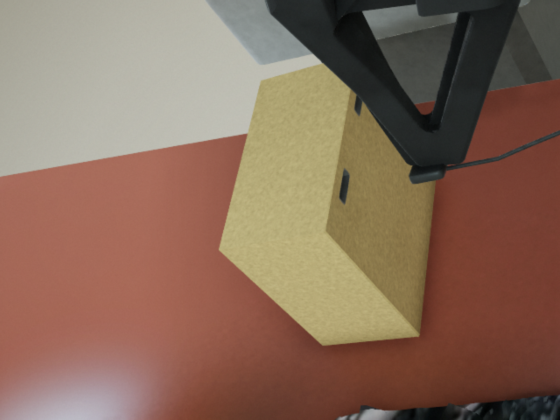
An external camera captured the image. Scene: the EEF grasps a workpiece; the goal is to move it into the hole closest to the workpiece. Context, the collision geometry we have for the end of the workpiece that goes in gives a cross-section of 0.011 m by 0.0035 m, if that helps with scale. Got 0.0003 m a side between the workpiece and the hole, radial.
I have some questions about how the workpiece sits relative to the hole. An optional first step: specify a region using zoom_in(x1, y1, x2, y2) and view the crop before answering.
zoom_in(260, 100, 490, 330)
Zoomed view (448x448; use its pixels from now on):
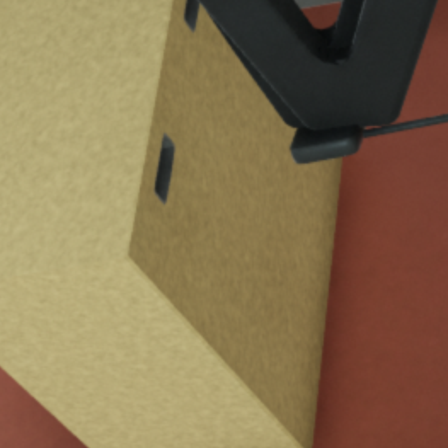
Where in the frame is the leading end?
(296, 141)
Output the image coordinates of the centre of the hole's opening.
(164, 168)
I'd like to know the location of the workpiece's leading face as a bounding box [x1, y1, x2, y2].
[286, 115, 306, 168]
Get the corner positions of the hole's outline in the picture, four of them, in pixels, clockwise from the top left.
(163, 133), (175, 147), (165, 204), (154, 190)
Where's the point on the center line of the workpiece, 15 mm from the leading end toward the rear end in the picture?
(387, 123)
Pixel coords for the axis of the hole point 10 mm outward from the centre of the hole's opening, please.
(218, 158)
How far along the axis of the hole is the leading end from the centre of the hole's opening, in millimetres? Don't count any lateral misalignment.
23.9 mm
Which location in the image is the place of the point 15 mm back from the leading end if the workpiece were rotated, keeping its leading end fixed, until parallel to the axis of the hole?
(385, 123)
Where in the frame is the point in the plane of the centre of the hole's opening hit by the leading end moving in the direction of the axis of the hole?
(164, 167)
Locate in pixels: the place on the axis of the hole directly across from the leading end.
(296, 142)
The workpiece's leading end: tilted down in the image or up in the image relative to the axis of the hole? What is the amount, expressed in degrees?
0 degrees
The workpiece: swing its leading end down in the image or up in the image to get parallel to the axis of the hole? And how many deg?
0 degrees
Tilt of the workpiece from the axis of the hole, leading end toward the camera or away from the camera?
toward
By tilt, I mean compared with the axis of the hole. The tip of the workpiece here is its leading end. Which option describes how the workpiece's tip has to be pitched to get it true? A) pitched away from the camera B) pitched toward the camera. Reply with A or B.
A
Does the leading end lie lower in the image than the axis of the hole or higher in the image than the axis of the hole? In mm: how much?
higher, 0.2 mm
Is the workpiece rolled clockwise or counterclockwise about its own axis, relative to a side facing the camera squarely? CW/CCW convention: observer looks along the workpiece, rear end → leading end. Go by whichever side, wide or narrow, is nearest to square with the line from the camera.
counterclockwise
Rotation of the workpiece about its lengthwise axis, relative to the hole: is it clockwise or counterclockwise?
clockwise
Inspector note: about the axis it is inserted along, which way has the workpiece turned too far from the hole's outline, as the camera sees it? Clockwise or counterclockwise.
clockwise
